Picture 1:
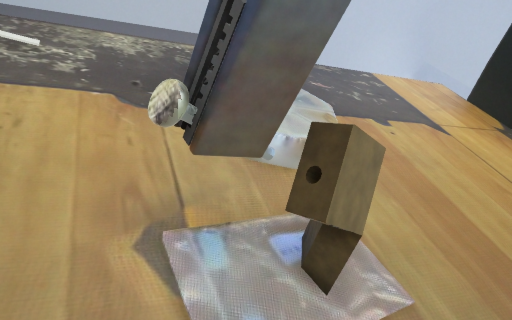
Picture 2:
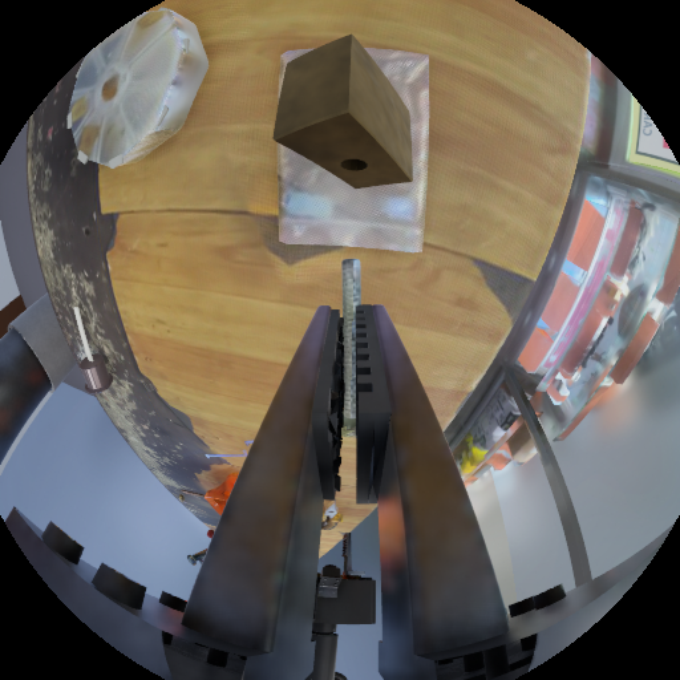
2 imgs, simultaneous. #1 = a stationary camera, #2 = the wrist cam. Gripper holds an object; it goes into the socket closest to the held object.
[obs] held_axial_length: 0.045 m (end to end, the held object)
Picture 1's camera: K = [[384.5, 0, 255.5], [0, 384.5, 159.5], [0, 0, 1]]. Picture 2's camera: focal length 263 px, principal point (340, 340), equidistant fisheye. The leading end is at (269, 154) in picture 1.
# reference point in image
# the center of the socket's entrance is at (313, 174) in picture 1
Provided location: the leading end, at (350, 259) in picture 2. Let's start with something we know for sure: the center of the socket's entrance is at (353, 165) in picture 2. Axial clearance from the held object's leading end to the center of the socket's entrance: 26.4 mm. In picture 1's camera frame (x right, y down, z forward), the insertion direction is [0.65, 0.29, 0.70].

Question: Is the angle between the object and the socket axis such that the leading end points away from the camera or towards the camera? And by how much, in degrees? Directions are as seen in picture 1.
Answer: away, 4 degrees
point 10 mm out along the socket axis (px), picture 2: (352, 198)
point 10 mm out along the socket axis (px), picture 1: (298, 167)
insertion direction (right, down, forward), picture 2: [0.04, -0.98, -0.19]
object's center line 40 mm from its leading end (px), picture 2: (352, 411)
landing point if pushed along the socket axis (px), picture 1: (313, 175)
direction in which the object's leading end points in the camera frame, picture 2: [-0.01, -0.99, -0.16]
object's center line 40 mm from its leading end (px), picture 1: (178, 108)
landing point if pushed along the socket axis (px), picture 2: (354, 165)
